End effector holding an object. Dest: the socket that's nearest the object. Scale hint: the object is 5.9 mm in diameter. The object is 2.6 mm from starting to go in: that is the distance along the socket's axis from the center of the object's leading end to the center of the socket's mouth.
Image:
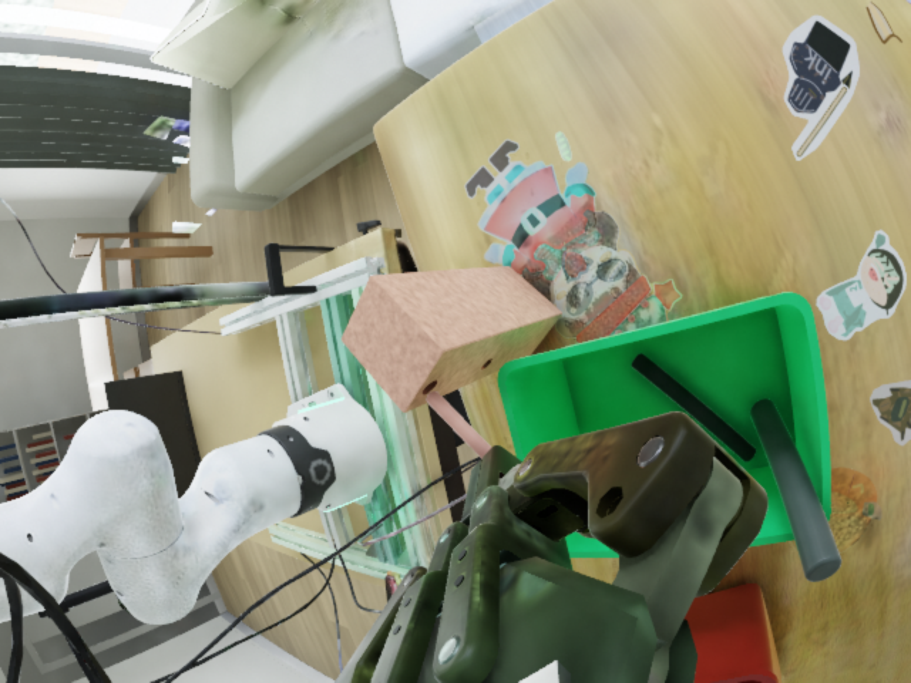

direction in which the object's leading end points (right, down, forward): [-0.68, -0.65, 0.35]
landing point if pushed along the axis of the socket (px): [425, 389]
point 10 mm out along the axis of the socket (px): [445, 404]
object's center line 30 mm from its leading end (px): [480, 447]
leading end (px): [429, 394]
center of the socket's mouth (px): [429, 387]

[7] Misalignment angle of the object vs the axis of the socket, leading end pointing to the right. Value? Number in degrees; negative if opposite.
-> -1
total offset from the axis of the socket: 2.6 mm
